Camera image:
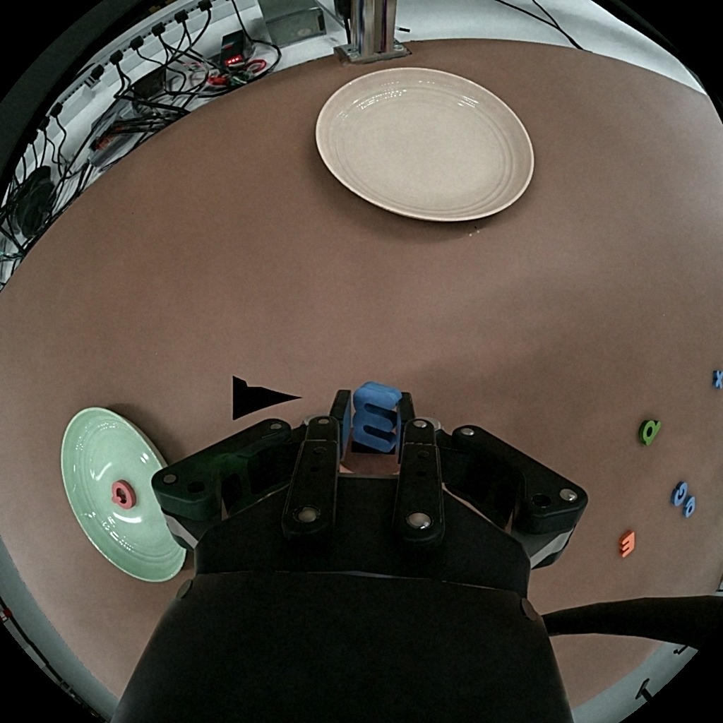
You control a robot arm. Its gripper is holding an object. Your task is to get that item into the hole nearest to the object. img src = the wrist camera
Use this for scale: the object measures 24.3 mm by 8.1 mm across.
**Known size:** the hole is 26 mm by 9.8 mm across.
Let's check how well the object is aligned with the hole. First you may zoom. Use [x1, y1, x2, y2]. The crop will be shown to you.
[300, 370, 400, 470]
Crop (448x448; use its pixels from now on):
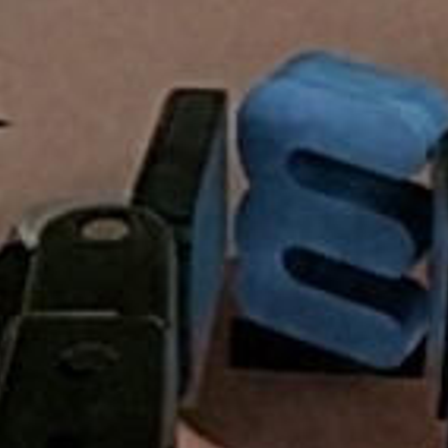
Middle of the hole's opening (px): (327,348)
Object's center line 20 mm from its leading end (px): (339,198)
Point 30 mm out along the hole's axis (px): (341,152)
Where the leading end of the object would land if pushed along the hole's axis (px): (327,351)
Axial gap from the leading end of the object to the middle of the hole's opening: 3.8 mm

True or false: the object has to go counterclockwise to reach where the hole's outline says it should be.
True.

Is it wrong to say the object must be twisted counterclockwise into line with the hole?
No
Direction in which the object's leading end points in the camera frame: [-0.03, 0.91, 0.42]

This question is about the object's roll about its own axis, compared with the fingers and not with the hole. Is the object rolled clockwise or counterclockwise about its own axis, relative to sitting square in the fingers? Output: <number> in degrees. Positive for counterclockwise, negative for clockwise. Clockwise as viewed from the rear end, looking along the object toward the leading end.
-27
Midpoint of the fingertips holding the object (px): (338,179)

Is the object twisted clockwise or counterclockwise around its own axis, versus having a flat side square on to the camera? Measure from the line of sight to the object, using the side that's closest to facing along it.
Clockwise

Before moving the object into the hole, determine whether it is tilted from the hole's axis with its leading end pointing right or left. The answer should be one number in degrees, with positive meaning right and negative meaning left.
0
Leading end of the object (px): (329,329)
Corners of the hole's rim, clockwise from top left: (229,317), (428,328), (431,379), (222,367)

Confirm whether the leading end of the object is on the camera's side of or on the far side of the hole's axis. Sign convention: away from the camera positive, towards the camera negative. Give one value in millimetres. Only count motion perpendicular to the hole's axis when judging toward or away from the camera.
-0.6
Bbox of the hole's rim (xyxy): [222, 317, 431, 379]
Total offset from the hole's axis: 0.6 mm
